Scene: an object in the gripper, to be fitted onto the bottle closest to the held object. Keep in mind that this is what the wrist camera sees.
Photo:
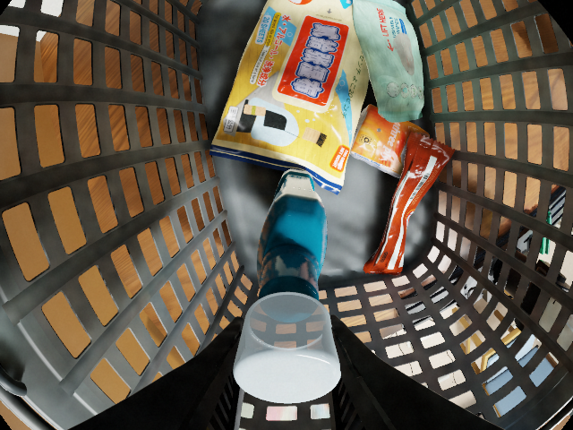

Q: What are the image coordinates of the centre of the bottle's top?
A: (288, 302)
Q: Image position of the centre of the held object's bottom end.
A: (287, 324)
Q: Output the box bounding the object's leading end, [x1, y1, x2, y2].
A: [245, 291, 330, 350]
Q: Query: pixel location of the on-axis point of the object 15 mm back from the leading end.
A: (287, 353)
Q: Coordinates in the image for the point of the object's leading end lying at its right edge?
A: (330, 324)
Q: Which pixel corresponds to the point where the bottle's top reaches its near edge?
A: (289, 277)
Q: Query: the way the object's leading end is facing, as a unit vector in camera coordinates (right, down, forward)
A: [0.02, -0.32, 0.95]
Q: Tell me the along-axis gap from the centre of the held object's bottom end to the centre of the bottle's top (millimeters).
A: 11.7
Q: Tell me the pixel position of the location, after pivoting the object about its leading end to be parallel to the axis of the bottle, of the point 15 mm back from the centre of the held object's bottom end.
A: (286, 353)
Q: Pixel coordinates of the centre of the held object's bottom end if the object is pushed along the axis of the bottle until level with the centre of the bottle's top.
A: (288, 305)
